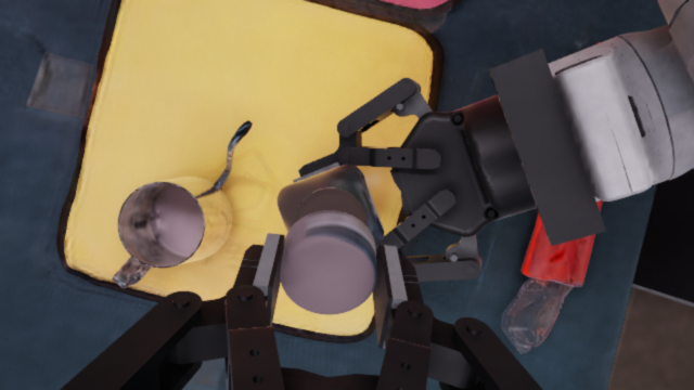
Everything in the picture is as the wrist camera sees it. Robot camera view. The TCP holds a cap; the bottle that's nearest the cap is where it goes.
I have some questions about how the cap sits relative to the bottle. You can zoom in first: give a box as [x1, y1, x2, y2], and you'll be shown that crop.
[260, 160, 430, 330]
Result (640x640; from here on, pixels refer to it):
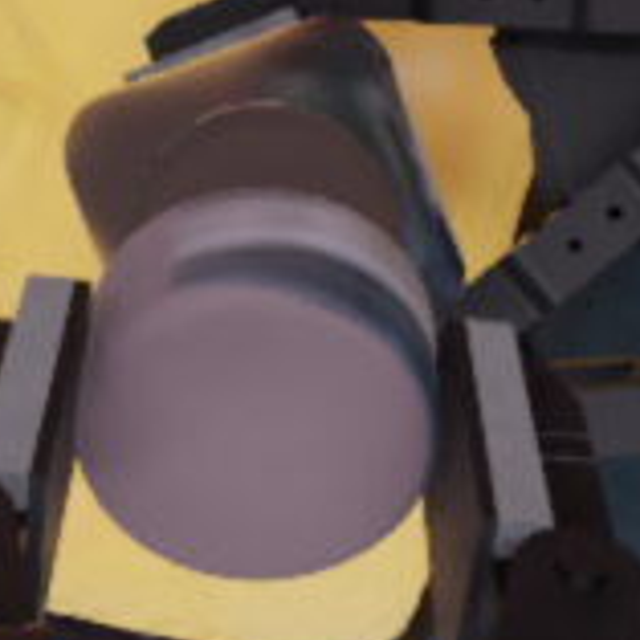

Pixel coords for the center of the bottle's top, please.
[265, 251]

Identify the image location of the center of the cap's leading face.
[261, 337]

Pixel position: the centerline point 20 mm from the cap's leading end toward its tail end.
[256, 442]

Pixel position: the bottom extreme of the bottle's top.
[265, 378]

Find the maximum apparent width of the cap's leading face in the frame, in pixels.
346 px

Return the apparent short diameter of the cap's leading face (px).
290 px

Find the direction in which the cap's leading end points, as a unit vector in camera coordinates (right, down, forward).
[0.00, -0.45, 0.89]

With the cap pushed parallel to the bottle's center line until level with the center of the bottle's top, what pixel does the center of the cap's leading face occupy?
[263, 317]

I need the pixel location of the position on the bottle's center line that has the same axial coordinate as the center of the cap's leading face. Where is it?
[263, 265]

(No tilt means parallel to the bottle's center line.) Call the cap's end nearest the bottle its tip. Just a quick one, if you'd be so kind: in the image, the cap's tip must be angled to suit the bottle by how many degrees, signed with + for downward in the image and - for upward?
+26.1°

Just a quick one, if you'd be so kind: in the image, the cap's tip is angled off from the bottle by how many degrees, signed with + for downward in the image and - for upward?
-26.1°

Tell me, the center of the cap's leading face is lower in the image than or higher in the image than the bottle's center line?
lower
